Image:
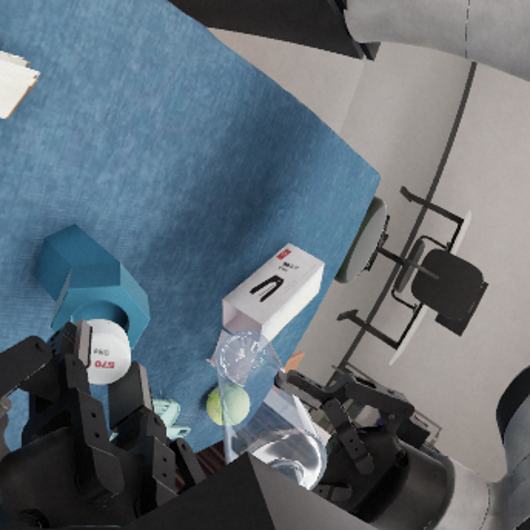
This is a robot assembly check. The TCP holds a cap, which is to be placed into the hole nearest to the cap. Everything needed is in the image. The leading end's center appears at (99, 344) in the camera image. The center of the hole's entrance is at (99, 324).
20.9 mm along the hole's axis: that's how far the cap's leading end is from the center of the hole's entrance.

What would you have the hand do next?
Swing the cap's rear end 8° away from the camera, pivoting on its leading end. Move the cap 1.9 mm away from the camera. Then push it straight in.
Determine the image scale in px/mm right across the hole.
1.7
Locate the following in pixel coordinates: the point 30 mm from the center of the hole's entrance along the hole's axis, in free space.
(98, 357)
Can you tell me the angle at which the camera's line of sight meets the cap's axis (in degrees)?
32°
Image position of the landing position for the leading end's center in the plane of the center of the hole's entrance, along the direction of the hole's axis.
(100, 322)
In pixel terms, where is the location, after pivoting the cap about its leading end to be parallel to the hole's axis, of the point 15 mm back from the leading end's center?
(98, 362)
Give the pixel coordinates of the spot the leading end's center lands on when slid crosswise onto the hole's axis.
(98, 346)
